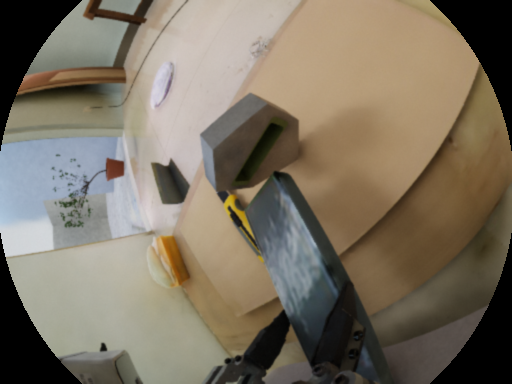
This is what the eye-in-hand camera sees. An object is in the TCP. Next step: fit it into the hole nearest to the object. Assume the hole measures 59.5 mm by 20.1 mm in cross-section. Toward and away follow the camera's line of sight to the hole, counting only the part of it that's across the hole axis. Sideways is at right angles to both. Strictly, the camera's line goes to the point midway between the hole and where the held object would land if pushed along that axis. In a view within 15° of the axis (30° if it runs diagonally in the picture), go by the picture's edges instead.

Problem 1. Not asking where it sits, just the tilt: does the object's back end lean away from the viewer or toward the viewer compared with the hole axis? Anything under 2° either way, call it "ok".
Toward
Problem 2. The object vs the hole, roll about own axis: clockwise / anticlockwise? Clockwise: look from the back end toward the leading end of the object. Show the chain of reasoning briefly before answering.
Across its leading end, its midline runs from (250, 209) to (281, 170)
Matched to the hole, that would run from (248, 209) to (282, 171)
So it's rolled about 5° anticlockwise
Answer: Anticlockwise
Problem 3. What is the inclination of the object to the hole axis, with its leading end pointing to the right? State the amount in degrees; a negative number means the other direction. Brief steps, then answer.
Leading end at (264, 192)
50 mm back along its center line: (287, 238)
If it were straight, that would be at (299, 232)
The difference has a component of 12.3 px to the left
At about 1.19 px/mm, that's 12.3 / 1.19 = 10.3 mm
Its back end leans asin(10.3 / 50) = 12° that way, so its leading end points to the right
Answer: 12
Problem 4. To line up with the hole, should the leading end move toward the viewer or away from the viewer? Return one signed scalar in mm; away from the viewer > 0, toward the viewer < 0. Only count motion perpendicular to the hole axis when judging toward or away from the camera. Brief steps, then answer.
Leading end at (264, 192), hole at (258, 154)
Gap along the axis ≈ 16.3 mm
Pushed straight in, it lands at (254, 180)
Its miss has a component of 15.6 px away from the viewer
Scale that way ≈ 0.53 px/mm
Offset = 15.6 / 0.53 = 29.4 mm
Answer: -29.4
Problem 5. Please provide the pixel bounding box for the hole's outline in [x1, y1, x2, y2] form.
[234, 122, 284, 181]
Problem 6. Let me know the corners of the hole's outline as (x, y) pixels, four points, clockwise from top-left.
(270, 122), (284, 127), (249, 180), (234, 181)
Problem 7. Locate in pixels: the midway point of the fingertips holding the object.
(318, 294)
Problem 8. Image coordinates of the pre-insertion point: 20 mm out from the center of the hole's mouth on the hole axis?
(274, 170)
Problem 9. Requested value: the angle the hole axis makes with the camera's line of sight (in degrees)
58°
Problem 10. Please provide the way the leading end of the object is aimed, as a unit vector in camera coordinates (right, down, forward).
[-0.35, -0.76, 0.54]
